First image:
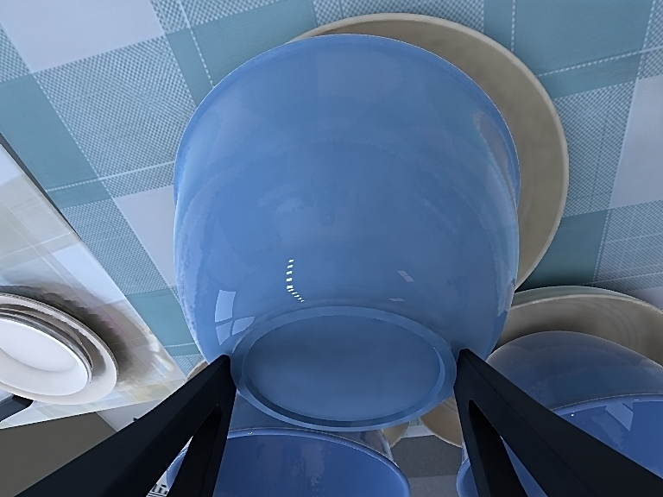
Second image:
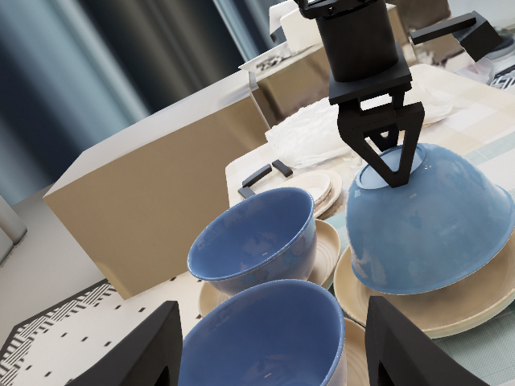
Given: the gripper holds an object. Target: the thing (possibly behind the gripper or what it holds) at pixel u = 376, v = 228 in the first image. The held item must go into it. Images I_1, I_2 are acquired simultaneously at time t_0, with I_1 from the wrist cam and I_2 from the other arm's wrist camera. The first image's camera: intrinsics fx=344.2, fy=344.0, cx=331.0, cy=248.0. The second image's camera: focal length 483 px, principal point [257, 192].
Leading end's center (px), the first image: [343, 225]
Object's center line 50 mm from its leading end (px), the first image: [342, 295]
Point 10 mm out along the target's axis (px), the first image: [378, 237]
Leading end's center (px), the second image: [427, 232]
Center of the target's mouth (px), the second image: [425, 254]
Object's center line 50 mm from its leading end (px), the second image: [406, 195]
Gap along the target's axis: 11.7 mm
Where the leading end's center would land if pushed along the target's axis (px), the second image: [430, 241]
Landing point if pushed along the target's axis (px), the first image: [343, 215]

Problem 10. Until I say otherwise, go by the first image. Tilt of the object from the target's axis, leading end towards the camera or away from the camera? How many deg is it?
Towards, 4.8°

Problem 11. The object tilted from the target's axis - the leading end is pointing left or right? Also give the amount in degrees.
Right, 0.6°

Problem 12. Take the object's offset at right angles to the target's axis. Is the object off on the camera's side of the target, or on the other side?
the camera's side

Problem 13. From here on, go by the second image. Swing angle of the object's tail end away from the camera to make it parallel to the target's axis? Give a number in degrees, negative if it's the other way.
-0.7

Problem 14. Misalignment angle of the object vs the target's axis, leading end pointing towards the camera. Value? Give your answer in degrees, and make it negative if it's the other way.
0.7
